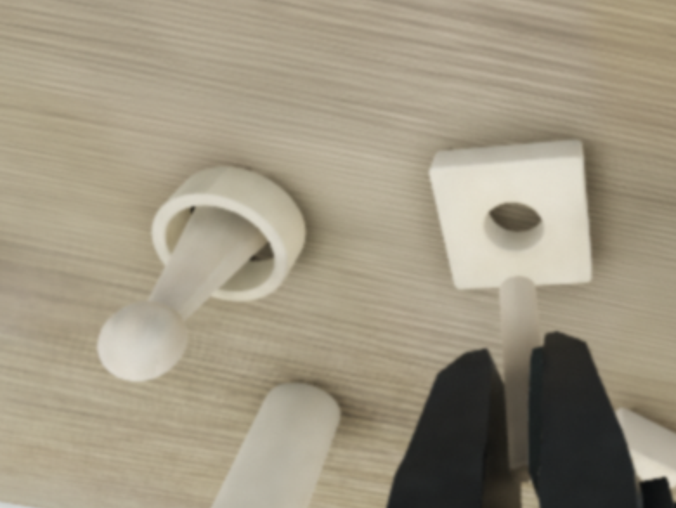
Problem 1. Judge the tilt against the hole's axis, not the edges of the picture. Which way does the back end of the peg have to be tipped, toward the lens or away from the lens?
Toward the lens

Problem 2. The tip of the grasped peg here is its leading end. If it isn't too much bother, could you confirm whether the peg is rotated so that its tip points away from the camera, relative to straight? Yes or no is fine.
No

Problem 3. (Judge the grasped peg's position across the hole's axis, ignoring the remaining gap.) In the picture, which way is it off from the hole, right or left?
right

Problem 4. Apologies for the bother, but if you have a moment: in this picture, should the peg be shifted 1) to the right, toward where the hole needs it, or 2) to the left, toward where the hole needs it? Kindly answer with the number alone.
2

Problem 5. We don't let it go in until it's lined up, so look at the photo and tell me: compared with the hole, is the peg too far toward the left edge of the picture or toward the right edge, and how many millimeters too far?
Toward the right edge, 3.1 mm

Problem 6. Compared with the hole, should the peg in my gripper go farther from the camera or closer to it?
It should go farther from the camera.

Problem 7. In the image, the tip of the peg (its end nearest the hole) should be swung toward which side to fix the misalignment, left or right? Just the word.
right

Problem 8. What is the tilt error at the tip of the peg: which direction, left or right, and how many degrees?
Left, 9.3°

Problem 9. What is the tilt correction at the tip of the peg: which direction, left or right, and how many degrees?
Right, 9.3°
